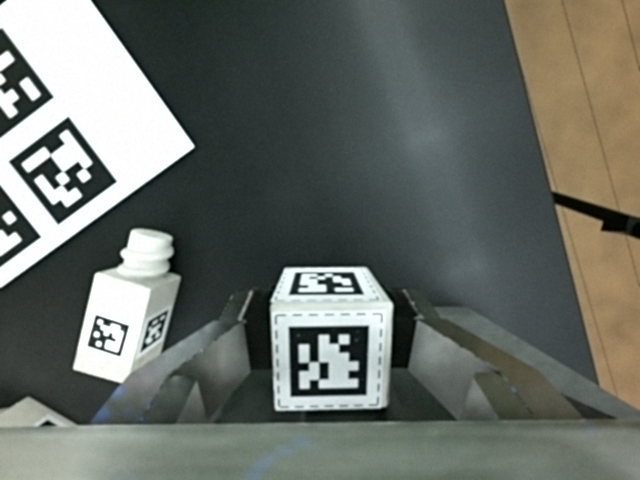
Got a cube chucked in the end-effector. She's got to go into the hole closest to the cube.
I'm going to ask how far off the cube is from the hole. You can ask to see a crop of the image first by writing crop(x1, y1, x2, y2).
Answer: crop(150, 160, 470, 480)
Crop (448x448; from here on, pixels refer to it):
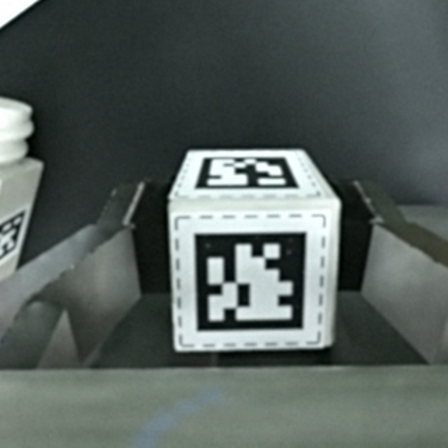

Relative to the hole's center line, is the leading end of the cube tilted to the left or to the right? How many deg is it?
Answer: 1 degree left

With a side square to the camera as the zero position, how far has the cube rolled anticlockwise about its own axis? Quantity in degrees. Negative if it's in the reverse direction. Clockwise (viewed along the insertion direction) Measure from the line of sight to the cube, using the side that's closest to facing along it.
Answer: 3

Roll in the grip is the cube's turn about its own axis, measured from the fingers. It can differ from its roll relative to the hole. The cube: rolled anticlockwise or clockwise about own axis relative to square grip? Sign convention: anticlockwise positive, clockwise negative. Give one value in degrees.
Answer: 1

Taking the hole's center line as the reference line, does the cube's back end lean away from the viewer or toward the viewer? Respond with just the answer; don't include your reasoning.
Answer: toward
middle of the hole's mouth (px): (281, 340)
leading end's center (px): (249, 295)
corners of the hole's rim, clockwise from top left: (216, 298), (330, 297), (378, 404), (206, 406)
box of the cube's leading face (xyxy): [172, 255, 334, 355]
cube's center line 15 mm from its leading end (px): (249, 234)
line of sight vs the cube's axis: 52 degrees
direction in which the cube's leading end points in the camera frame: [0.00, 0.98, 0.18]
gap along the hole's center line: 10.8 mm
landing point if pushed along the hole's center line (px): (249, 340)
